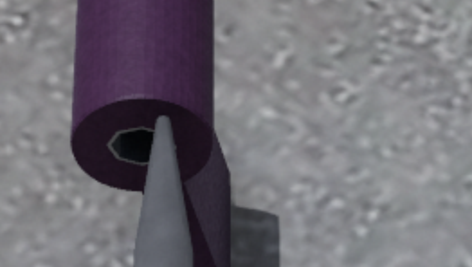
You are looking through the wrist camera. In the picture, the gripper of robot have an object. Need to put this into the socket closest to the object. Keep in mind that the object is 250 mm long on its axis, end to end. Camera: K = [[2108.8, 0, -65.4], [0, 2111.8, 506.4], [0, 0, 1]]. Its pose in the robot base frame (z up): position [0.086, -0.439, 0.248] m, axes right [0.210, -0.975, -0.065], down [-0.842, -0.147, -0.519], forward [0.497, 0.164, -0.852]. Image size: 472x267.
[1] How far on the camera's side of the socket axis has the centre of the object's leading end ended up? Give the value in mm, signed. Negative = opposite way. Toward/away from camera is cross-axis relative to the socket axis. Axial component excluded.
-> 7

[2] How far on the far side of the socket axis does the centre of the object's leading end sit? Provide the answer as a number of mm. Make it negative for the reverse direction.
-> -7

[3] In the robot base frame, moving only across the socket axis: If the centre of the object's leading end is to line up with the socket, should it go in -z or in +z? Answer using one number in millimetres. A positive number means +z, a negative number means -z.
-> -7

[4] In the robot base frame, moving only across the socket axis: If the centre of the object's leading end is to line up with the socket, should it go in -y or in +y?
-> +y

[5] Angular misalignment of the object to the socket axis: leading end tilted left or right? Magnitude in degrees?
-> 1° left

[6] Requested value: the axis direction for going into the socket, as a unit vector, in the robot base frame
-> [0.99, 0.14, 0.00]

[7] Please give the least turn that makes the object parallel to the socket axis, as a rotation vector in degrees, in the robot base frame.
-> [1, -4, 0]

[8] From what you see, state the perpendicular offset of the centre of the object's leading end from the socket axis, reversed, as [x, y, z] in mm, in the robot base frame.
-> [-0.4, 2.9, -6.6]

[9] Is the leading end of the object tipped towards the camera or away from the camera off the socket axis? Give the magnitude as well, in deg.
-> 4° away

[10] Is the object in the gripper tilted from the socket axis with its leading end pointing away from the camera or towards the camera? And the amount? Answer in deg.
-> 4° away

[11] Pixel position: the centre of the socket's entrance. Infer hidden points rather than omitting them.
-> [141, 146]

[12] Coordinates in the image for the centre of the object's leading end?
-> [163, 120]

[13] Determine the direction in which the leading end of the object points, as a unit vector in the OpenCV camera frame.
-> [0.06, -0.82, 0.58]

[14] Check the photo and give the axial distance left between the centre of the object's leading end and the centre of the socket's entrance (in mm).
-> 1

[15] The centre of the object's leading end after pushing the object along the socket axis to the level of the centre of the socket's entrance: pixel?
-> [163, 115]
